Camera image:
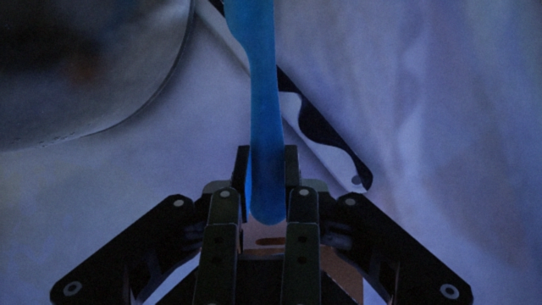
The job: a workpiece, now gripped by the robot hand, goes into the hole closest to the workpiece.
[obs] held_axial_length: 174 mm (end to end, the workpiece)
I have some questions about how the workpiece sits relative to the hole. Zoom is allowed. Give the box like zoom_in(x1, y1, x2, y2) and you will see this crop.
zoom_in(160, 40, 390, 270)
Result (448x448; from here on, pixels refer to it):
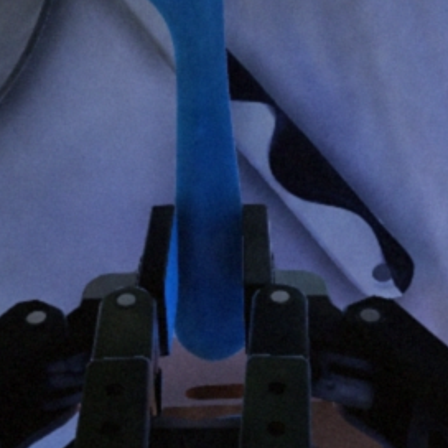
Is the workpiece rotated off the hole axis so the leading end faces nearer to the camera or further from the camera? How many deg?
4 degrees further
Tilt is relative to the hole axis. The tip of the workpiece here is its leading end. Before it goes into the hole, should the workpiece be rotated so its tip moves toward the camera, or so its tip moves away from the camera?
It should be rotated so its tip moves toward the camera.
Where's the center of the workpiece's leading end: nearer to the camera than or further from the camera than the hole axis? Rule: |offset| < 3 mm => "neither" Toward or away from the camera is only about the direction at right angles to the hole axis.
neither
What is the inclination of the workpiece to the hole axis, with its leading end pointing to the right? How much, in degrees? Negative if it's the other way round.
-1
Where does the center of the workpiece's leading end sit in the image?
(214, 361)
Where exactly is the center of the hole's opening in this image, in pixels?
(227, 391)
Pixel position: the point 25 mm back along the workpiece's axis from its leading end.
(210, 278)
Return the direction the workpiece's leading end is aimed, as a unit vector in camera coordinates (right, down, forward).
[0.04, 0.97, 0.24]
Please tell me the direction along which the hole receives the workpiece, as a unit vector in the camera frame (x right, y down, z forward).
[0.06, 0.98, 0.17]
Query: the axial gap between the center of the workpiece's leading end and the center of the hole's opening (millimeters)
9.2
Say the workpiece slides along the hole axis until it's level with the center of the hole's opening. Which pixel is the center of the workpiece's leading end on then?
(216, 391)
